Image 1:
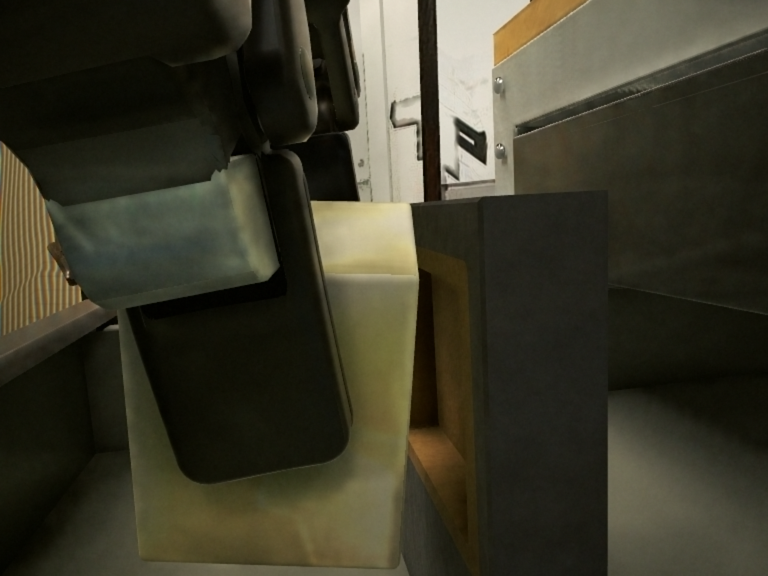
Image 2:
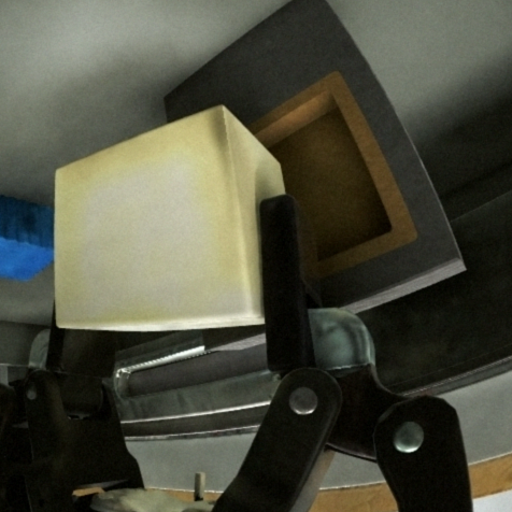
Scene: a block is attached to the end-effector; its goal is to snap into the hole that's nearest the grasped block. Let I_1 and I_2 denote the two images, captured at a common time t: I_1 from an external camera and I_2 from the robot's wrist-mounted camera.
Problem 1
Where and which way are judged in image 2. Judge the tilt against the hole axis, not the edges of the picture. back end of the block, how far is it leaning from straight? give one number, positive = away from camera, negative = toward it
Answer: -13°
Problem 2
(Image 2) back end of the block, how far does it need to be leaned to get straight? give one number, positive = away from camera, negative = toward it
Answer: +13°
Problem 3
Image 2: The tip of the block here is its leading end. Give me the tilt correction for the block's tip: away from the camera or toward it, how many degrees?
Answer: Toward the camera, 13°
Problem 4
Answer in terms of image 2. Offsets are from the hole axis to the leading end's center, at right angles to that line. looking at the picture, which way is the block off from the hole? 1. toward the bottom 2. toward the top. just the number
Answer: 1
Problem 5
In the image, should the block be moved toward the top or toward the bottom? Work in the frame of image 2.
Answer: Top
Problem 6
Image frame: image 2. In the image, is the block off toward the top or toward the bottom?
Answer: Bottom
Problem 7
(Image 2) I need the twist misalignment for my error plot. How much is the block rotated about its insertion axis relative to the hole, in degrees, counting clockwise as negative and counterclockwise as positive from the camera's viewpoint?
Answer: -10°
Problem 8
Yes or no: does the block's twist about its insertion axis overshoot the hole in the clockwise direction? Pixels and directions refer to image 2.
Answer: Yes
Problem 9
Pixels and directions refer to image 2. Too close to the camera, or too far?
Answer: Too far.
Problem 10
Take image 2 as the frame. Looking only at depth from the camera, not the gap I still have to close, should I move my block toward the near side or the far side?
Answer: Toward the near side.
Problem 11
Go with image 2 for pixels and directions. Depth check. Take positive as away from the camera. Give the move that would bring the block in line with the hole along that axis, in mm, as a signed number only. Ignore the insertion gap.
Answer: -10
